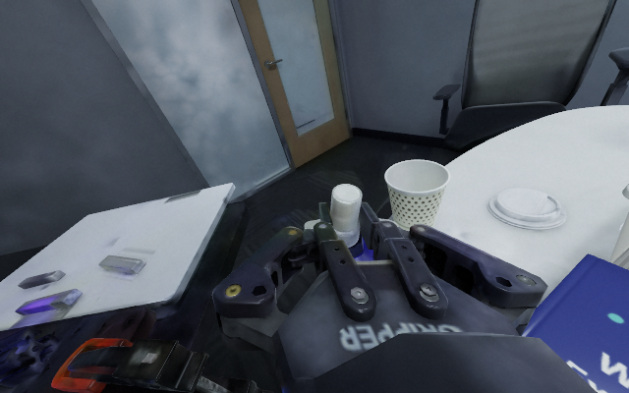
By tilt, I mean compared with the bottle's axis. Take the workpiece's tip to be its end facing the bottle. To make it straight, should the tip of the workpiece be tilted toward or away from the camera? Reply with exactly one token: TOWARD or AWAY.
TOWARD

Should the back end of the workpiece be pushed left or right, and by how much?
Left, 13°

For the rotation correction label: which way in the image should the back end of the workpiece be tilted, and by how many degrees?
Left, 13°

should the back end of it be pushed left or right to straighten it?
left

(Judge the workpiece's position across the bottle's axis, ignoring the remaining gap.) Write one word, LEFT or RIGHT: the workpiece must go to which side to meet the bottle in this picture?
RIGHT

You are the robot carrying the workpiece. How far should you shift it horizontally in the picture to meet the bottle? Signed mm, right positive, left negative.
+5 mm

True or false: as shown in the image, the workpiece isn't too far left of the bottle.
False
